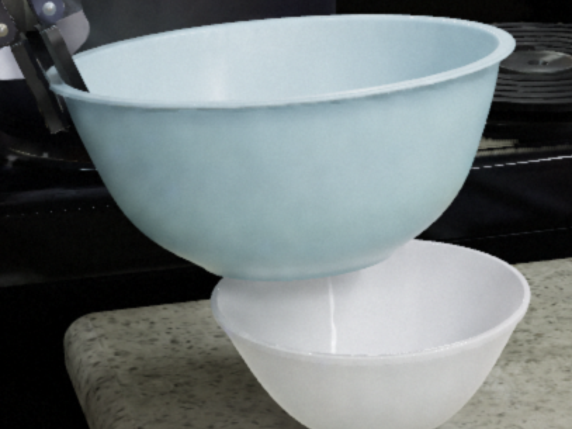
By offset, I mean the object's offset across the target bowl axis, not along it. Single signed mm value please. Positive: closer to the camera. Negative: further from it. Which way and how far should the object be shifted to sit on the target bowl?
18
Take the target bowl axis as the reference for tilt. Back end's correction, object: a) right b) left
a
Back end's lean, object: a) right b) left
b
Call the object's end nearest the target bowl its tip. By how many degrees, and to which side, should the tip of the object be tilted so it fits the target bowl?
3° to the left
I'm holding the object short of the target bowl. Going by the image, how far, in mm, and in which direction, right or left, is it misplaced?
28 mm, left
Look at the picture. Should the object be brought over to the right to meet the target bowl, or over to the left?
right
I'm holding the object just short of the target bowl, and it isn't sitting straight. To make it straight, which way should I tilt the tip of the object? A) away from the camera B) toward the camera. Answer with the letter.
A
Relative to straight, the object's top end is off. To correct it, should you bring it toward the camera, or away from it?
toward
